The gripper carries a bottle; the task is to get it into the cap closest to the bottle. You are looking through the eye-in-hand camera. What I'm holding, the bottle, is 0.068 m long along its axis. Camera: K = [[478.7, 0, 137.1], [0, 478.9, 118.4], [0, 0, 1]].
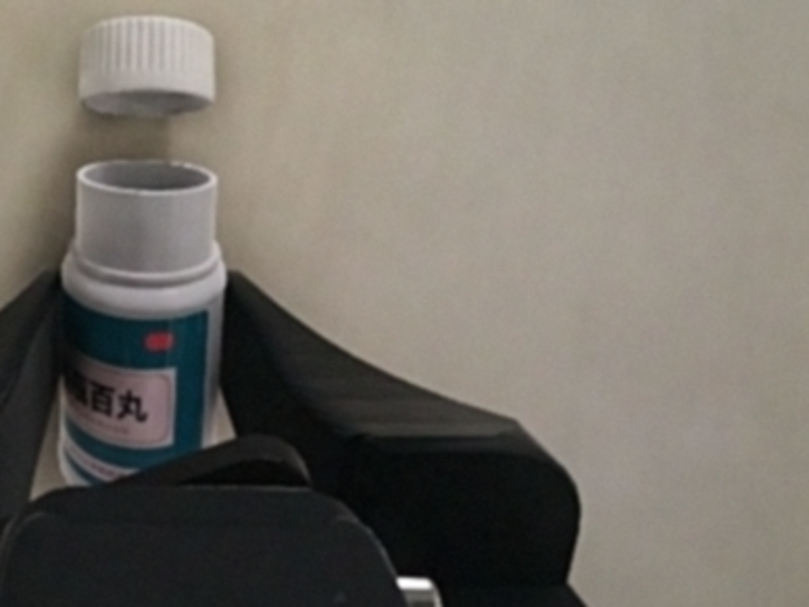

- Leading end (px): (147, 174)
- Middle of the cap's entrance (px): (146, 104)
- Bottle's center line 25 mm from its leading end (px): (143, 282)
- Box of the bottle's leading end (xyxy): [77, 160, 216, 193]
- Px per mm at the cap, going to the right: 3.8
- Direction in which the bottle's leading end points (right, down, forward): [0.03, -0.99, -0.12]
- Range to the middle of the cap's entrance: 12.7 cm
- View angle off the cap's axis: 78 degrees
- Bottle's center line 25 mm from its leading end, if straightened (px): (145, 293)
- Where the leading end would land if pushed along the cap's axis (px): (148, 87)
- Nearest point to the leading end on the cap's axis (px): (145, 178)

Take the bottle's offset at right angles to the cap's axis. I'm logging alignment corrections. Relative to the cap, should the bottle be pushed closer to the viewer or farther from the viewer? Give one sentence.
It should be pushed farther from the viewer.

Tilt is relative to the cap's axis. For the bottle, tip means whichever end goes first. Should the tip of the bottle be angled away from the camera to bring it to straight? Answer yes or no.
yes

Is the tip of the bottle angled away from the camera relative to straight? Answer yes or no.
no

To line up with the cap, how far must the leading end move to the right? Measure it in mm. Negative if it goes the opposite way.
-0.4
